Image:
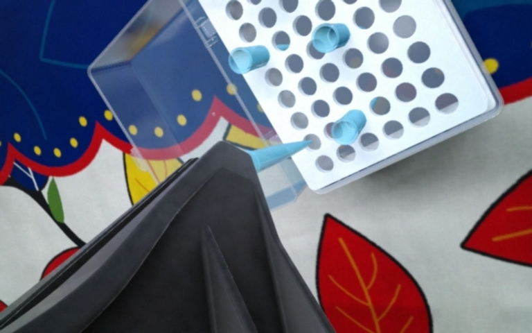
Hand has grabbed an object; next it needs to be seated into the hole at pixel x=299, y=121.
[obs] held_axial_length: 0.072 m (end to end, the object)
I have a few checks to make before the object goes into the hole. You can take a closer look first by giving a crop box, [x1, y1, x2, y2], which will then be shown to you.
[260, 100, 360, 200]
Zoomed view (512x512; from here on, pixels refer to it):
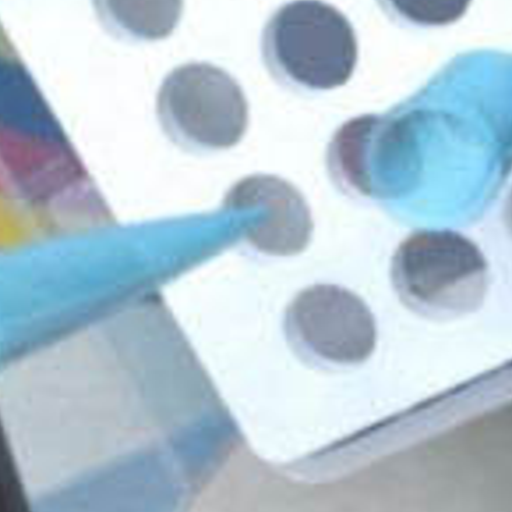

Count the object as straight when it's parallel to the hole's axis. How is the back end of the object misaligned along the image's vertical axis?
Tilted up

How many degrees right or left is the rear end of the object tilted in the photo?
4° left.

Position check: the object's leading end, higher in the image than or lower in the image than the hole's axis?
Lower

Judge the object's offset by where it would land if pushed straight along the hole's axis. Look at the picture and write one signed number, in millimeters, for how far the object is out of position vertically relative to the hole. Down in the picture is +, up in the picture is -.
+6.1 mm
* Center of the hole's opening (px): [200, 112]
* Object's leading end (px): [259, 215]
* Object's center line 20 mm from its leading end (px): [158, 252]
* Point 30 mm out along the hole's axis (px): [63, 212]
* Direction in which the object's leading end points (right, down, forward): [0.45, -0.18, 0.87]
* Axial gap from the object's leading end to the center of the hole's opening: 6.3 mm
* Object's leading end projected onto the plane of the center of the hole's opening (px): [282, 194]
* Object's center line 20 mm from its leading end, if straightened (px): [175, 293]
